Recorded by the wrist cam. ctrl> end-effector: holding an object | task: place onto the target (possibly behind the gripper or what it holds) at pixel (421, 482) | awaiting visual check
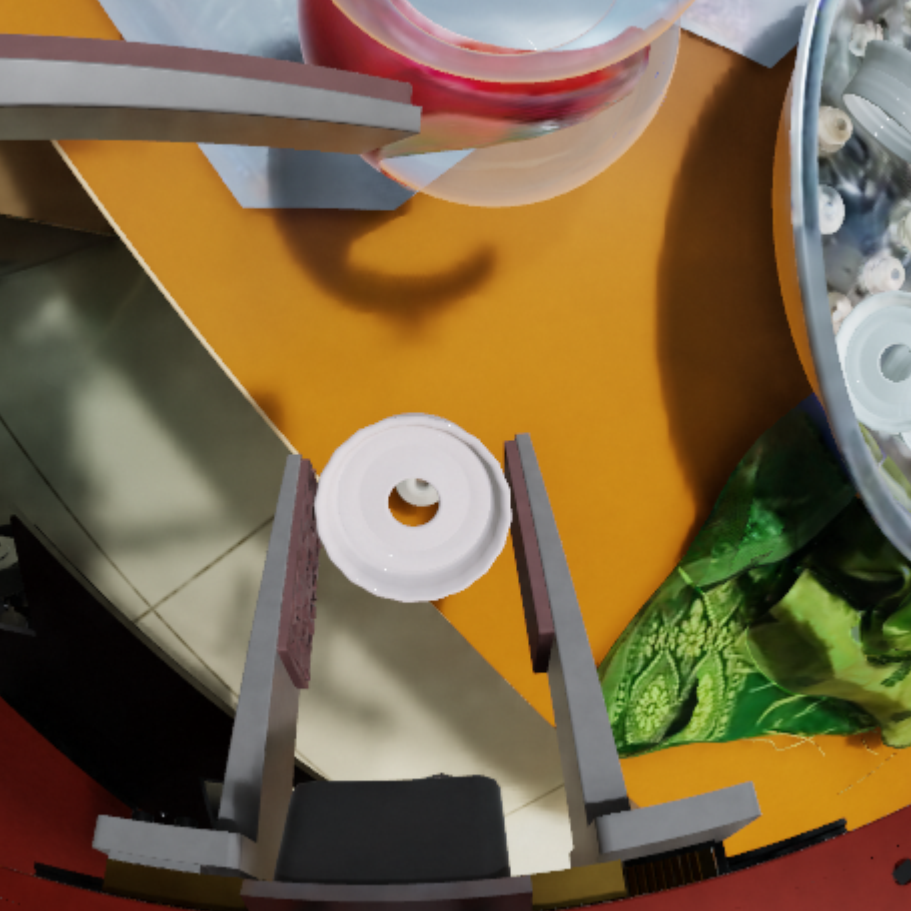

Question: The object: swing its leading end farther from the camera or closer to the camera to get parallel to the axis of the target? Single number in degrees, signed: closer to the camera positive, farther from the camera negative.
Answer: +3

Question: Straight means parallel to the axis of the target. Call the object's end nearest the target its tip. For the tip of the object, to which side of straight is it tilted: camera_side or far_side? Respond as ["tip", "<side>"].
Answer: ["tip", "far_side"]

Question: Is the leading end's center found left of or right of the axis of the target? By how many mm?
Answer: 1.7 mm left

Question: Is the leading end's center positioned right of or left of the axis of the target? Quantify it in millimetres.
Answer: 1.7 mm left

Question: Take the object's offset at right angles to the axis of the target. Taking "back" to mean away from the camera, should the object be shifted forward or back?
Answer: back

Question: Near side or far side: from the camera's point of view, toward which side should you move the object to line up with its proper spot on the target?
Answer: Far side

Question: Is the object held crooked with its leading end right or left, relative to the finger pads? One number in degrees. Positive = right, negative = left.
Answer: 0

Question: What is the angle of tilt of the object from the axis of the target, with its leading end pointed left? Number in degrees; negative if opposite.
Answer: 0

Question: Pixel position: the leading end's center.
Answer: (415, 487)

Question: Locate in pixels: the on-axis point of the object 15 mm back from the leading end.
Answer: (413, 504)

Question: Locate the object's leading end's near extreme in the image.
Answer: (420, 412)

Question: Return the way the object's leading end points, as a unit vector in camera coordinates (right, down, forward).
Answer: [0.05, -0.05, 1.00]

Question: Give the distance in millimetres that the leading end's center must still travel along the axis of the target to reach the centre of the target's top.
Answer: 26.7 mm

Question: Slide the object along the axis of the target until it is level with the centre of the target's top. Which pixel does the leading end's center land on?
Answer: (417, 460)

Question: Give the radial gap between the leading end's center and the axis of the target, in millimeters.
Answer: 7.3
